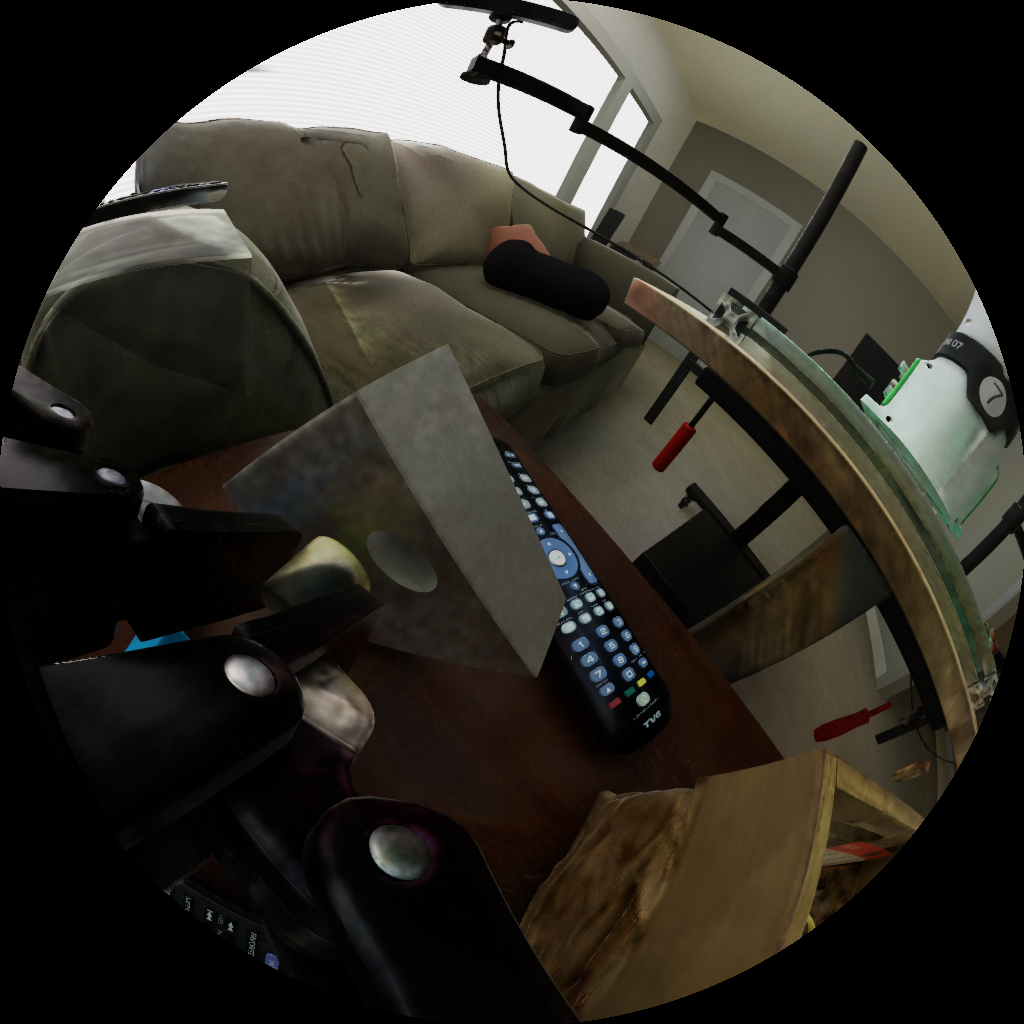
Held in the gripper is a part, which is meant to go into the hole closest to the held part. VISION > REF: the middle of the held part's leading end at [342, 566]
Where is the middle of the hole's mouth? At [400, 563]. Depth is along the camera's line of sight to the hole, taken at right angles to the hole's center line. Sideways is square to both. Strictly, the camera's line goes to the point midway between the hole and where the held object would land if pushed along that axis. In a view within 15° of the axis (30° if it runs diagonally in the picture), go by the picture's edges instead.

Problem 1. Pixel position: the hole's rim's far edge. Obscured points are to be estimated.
[387, 575]

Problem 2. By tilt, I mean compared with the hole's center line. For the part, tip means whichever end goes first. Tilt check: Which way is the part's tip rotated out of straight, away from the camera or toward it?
The tip is rotated 5° away from the camera.

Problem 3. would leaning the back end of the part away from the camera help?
yes

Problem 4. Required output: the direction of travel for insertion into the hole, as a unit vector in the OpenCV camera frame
[0.36, -0.61, 0.71]

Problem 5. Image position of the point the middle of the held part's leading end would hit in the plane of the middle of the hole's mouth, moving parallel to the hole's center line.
[359, 547]

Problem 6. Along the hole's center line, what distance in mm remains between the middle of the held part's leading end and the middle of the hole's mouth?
6.6 mm

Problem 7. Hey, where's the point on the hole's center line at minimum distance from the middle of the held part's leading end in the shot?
[384, 584]

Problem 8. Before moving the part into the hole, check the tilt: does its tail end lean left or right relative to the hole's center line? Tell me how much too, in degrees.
4° left

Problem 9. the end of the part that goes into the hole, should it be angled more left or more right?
left

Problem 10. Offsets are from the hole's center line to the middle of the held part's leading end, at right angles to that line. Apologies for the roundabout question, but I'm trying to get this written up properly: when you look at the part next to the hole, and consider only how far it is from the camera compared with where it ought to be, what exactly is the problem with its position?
It's too far from the camera

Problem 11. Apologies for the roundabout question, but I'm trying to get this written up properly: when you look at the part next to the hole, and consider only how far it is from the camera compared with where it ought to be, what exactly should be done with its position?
Move it closer to the camera

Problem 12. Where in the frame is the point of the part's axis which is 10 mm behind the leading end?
[315, 593]

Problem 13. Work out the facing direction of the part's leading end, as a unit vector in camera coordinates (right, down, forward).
[0.36, -0.52, 0.78]
